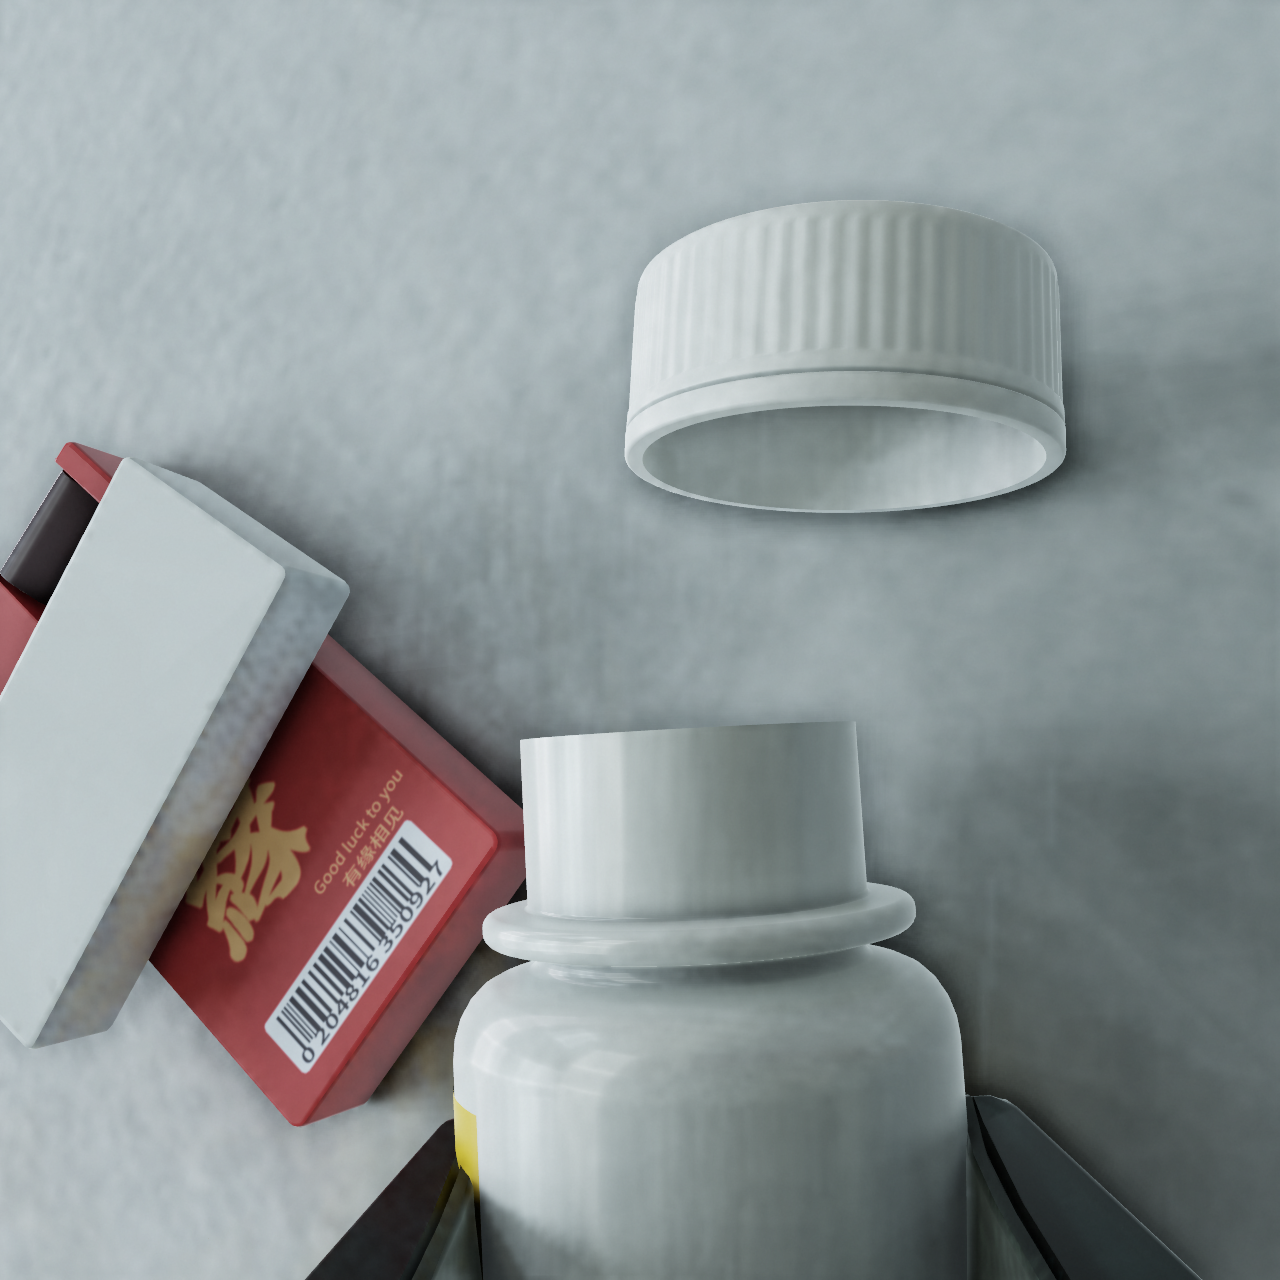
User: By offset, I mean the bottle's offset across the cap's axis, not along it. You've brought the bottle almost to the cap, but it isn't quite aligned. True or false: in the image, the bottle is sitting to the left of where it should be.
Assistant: True
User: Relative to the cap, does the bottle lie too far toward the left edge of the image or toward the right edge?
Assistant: It lies too far toward the left edge.
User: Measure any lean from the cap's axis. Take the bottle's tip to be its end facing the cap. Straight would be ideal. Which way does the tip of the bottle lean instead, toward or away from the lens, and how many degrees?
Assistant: Toward the lens, 2°
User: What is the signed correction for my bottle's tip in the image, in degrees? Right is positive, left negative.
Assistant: 5°
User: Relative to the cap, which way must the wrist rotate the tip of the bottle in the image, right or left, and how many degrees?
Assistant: Right, 5 degrees
